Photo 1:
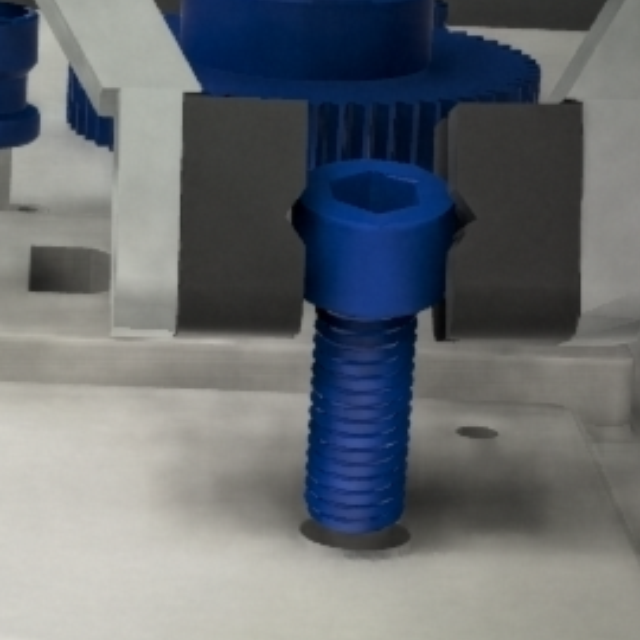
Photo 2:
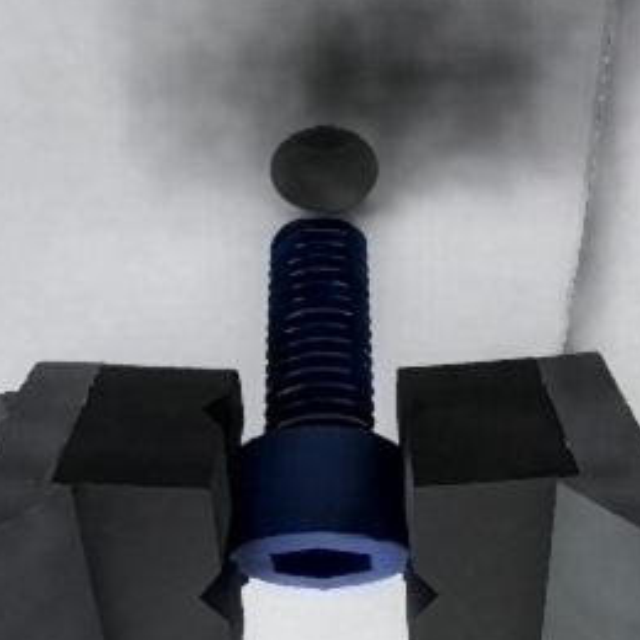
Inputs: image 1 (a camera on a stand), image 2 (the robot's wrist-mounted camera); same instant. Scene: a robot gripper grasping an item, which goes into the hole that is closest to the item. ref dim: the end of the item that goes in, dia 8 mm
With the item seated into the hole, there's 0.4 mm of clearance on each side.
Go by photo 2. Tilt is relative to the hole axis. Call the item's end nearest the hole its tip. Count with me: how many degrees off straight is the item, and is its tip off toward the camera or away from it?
11.3 degrees, toward the camera.
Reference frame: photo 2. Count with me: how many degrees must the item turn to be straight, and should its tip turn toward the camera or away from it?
11.3 degrees, away from the camera.
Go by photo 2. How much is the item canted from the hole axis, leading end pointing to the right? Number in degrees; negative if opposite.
0.8
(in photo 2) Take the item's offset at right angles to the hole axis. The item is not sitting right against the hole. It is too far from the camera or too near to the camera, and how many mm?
Too far from the camera, by 5 mm.
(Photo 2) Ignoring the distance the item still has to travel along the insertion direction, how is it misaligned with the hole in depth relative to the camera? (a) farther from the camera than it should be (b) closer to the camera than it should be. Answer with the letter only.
a
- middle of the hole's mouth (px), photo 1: (355, 530)
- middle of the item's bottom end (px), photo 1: (353, 507)
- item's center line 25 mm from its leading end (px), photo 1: (372, 228)
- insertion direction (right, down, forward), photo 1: [-0.04, 0.96, 0.28]
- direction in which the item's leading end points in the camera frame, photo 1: [-0.02, 0.88, 0.47]
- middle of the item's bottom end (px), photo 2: (318, 242)
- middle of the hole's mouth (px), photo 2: (324, 171)
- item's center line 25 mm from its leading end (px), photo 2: (320, 522)
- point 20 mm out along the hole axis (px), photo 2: (329, 346)
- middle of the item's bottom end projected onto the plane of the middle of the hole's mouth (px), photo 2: (318, 214)
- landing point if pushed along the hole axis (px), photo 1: (350, 549)
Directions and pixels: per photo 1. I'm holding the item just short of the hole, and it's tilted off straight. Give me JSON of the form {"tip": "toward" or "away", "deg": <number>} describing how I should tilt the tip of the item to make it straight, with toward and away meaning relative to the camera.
{"tip": "toward", "deg": 11.3}
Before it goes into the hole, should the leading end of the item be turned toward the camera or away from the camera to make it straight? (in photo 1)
toward
